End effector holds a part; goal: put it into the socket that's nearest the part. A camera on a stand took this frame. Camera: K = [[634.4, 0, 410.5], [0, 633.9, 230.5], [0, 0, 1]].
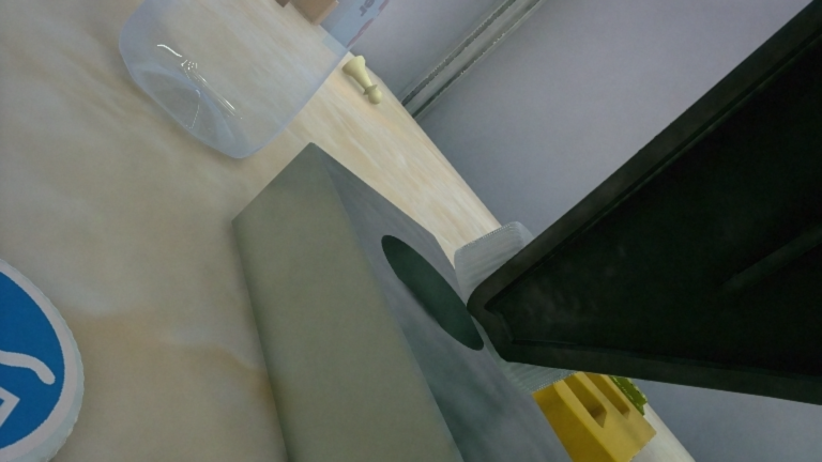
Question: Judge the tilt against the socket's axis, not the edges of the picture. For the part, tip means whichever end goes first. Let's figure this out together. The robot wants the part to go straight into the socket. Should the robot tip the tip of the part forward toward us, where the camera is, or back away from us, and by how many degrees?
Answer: Forward toward us, 3 degrees.

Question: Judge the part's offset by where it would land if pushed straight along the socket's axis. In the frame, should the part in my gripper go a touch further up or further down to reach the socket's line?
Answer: up

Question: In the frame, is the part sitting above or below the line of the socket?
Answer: Below

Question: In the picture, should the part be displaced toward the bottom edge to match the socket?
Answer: No

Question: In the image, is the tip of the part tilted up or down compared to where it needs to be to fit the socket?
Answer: up

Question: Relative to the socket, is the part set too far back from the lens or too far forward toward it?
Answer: Too far forward toward the lens, 8 mm.
